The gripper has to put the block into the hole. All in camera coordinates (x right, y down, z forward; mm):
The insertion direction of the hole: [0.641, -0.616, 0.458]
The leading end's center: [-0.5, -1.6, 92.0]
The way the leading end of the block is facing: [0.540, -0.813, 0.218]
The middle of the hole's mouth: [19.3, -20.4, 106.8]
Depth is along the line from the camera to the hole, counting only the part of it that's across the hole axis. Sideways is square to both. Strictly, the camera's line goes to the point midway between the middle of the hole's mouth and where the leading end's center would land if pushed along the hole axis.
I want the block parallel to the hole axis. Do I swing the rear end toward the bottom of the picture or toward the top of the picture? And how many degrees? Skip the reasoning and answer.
Up, 13 deg

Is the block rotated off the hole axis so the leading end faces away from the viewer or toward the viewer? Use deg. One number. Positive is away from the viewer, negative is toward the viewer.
-14

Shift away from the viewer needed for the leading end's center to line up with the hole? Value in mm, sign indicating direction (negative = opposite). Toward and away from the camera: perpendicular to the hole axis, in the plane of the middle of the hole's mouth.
0.6
